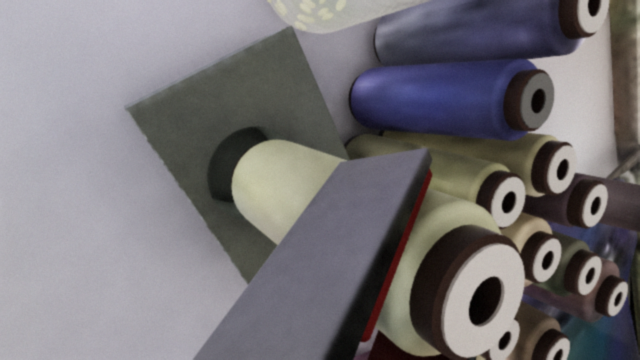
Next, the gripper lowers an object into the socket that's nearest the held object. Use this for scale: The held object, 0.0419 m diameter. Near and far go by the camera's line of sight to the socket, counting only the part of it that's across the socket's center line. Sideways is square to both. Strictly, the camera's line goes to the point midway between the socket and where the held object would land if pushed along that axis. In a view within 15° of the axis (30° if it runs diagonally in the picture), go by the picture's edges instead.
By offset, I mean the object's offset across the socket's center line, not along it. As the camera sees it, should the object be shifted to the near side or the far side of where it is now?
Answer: the near side
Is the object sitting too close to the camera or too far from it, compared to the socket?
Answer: Too far
